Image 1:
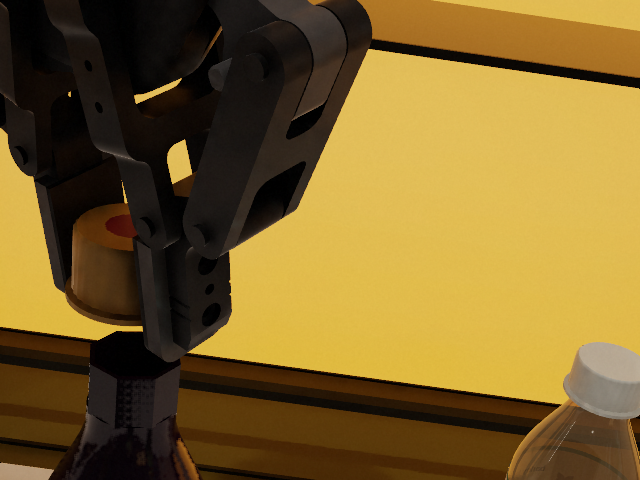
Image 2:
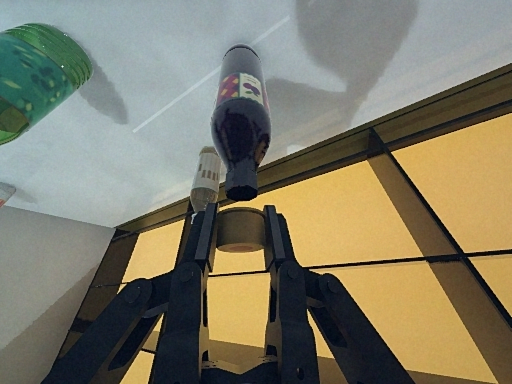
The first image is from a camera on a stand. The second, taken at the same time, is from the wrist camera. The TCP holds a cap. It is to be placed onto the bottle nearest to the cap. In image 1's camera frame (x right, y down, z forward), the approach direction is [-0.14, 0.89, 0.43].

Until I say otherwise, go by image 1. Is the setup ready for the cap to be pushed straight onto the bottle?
Not yet. Move the cap 0.0026 m to the right and 0.0024 m further from the camera. Then slide it straight on.
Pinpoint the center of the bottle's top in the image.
(135, 353)
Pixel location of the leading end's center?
(129, 293)
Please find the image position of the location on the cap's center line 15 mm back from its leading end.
(132, 243)
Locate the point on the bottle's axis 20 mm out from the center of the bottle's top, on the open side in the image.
(139, 291)
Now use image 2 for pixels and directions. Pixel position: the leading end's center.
(241, 217)
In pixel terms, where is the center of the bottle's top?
(241, 194)
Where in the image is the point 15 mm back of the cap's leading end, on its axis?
(241, 240)
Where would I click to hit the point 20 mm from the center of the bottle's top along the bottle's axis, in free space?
(241, 218)
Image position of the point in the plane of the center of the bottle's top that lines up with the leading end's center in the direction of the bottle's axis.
(241, 191)
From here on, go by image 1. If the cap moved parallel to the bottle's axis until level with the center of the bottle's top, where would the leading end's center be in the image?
(125, 358)
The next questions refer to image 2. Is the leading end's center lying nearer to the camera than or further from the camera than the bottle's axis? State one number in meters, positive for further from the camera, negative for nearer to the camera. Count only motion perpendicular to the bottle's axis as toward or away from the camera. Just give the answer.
-0.0035
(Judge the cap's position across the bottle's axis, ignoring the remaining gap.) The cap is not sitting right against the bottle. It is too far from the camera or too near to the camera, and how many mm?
Too near to the camera, by 3.5 mm.
